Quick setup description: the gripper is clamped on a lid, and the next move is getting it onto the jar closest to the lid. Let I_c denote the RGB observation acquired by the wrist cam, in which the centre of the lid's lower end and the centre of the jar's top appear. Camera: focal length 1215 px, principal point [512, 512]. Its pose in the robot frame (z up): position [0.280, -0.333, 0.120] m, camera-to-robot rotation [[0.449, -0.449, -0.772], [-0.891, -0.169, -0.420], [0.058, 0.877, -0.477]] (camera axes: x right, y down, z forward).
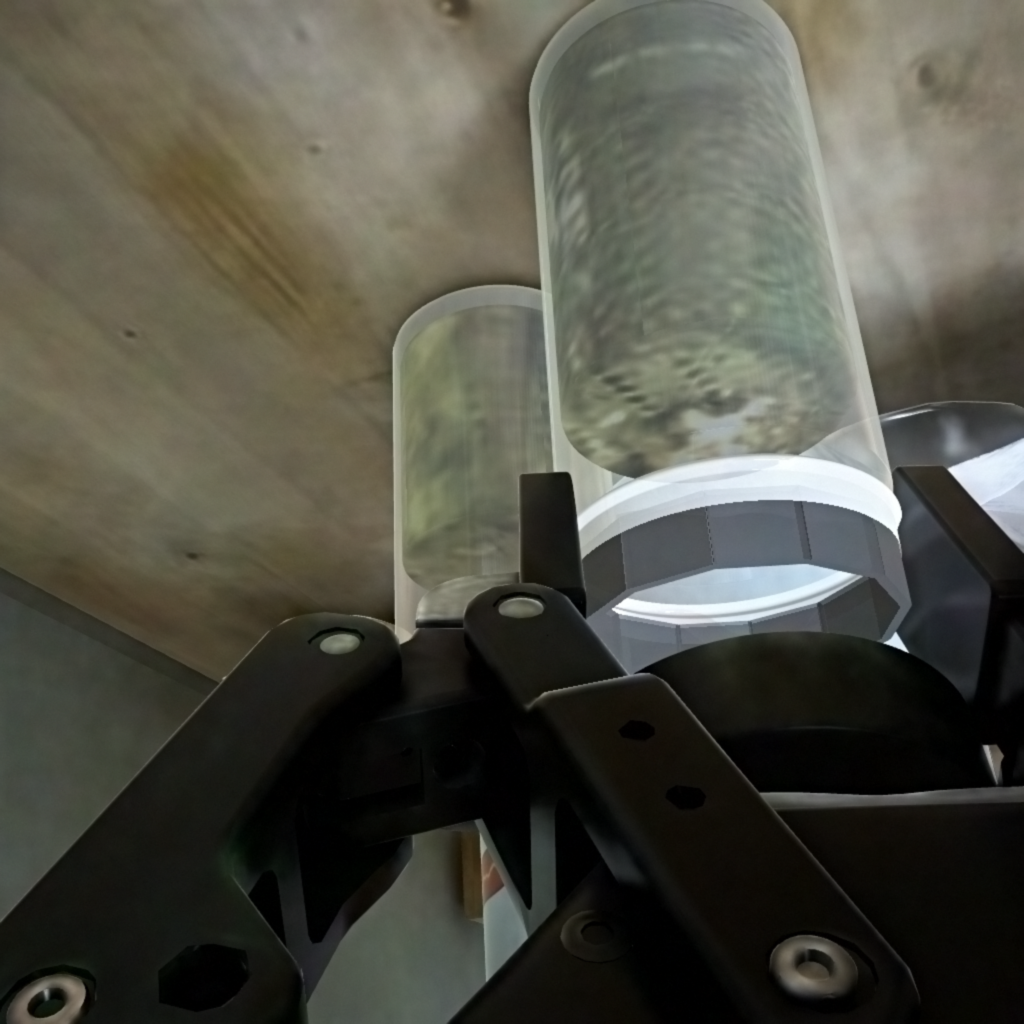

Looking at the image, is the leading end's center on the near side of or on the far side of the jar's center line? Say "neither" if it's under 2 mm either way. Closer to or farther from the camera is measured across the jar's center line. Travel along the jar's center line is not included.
Near side

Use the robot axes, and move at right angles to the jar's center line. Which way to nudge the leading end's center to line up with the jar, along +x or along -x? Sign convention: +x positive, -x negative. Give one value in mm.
-4.1

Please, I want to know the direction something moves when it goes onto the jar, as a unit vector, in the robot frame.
[0.00, 0.00, -1.00]

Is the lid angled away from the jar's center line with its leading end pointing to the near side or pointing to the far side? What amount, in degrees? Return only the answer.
Far side, 19.8°

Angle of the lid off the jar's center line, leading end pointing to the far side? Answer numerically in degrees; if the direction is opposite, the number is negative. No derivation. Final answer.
19.8

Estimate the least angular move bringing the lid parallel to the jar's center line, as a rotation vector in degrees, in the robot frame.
[11, -17, 0]
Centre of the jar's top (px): [739, 633]
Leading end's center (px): [763, 770]
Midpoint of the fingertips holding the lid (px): [722, 527]
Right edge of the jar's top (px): [909, 609]
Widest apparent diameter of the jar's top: 332 px
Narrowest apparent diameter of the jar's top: 124 px
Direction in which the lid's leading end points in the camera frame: [-0.02, -0.67, 0.75]
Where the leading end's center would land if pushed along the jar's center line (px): [738, 618]
